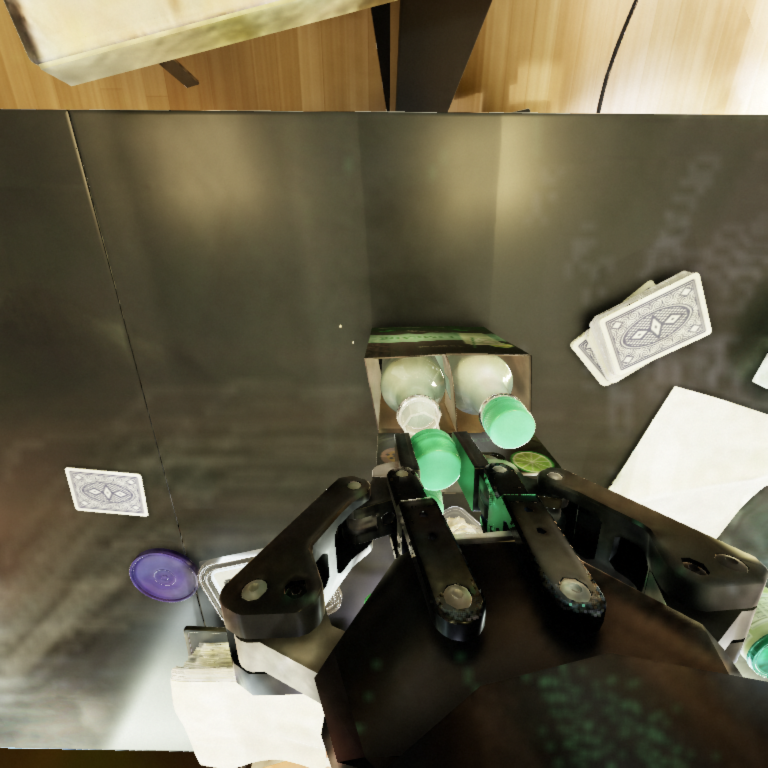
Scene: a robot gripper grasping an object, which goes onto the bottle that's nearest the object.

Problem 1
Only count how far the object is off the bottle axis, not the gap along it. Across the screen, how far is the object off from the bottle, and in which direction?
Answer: 2.2 mm to the right
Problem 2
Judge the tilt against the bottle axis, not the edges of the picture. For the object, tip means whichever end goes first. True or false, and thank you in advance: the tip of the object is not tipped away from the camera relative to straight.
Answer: True
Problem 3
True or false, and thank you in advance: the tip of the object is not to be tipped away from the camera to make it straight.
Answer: False
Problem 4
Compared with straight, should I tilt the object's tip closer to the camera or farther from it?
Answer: Farther from the camera.
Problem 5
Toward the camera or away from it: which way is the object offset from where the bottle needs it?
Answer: Away
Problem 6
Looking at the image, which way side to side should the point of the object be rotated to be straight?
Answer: Right
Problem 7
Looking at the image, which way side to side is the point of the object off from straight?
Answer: Left
